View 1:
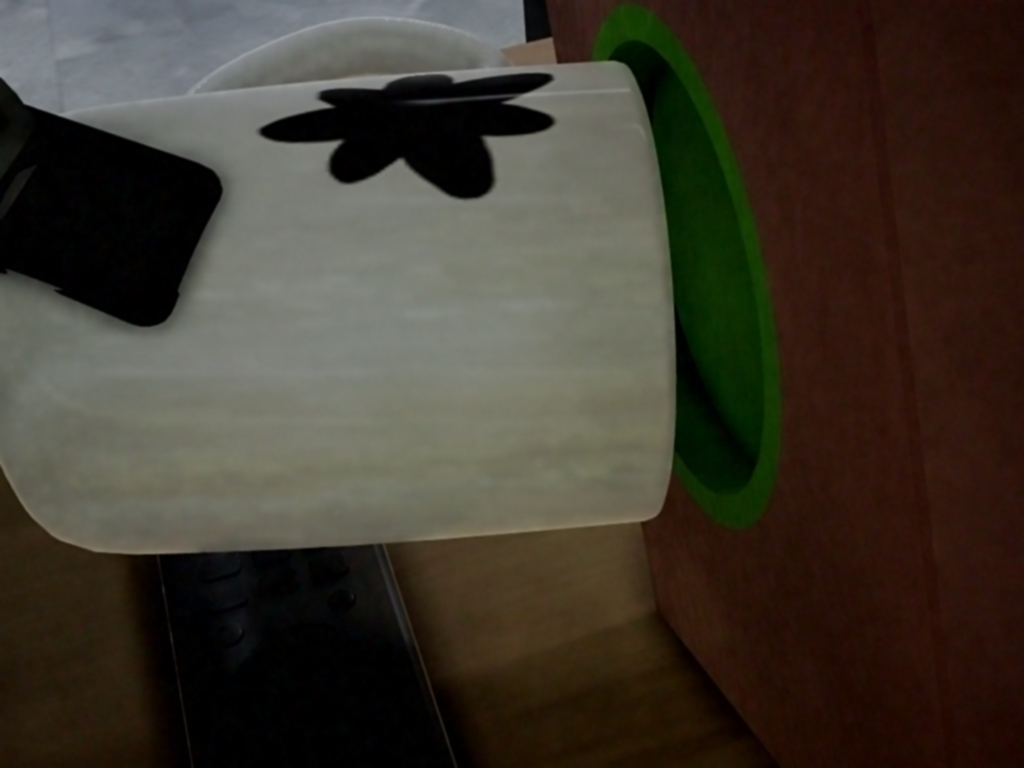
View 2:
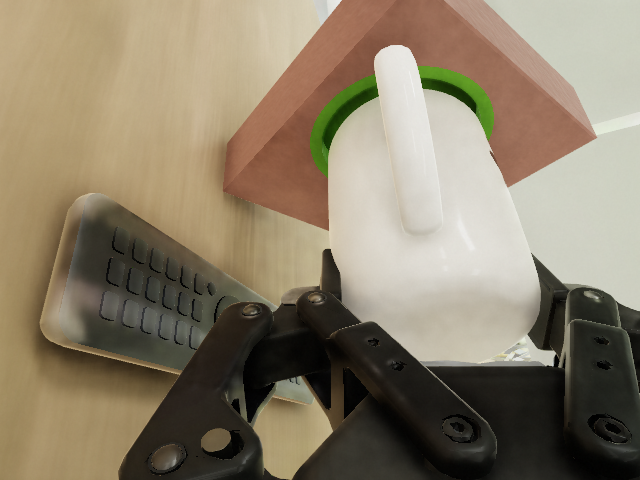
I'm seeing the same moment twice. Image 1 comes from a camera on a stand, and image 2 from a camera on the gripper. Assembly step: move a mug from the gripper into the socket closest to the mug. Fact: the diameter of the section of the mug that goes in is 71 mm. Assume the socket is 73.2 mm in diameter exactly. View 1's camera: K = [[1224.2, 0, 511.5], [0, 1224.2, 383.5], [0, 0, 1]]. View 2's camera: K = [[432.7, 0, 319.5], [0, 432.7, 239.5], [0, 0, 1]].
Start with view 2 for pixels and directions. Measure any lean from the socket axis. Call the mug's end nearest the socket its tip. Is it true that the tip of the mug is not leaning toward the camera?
Yes
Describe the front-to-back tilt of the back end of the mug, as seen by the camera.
Leaning toward the camera
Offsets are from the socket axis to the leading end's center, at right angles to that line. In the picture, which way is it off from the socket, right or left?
right
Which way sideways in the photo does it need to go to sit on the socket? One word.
left
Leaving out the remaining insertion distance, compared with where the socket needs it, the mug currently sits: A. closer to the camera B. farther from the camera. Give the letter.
B
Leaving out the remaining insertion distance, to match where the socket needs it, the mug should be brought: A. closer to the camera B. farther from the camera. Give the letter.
A
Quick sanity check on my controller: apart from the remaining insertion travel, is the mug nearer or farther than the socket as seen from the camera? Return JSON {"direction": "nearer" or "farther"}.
{"direction": "farther"}
